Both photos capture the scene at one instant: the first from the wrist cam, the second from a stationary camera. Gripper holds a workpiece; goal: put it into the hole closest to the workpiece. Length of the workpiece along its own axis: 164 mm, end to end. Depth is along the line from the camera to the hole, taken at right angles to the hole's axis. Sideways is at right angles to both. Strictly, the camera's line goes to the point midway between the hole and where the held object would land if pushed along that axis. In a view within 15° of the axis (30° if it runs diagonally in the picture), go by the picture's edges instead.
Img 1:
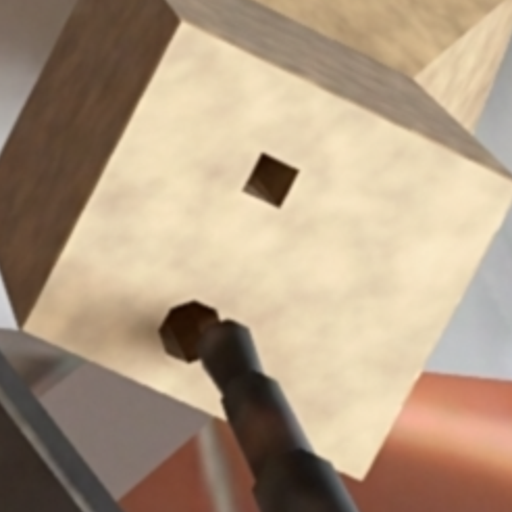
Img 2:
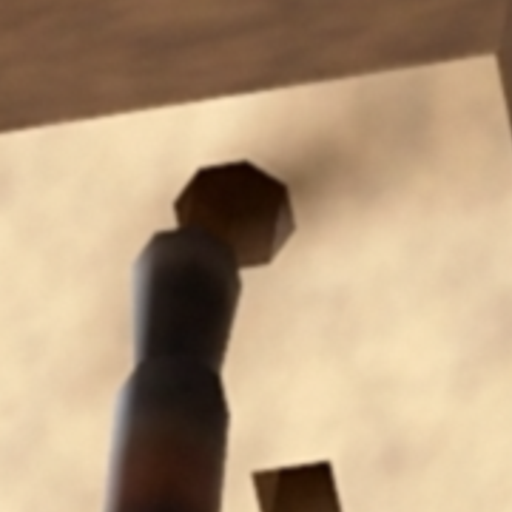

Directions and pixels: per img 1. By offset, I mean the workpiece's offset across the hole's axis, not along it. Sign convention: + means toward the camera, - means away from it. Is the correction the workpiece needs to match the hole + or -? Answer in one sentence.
The correction is +.

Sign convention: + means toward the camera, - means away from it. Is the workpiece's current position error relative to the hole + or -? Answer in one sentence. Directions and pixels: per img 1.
The error is -.

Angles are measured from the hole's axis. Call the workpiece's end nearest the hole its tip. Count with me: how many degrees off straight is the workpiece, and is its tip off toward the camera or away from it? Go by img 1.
2 degrees, away from the camera.

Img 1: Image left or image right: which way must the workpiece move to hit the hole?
Image left
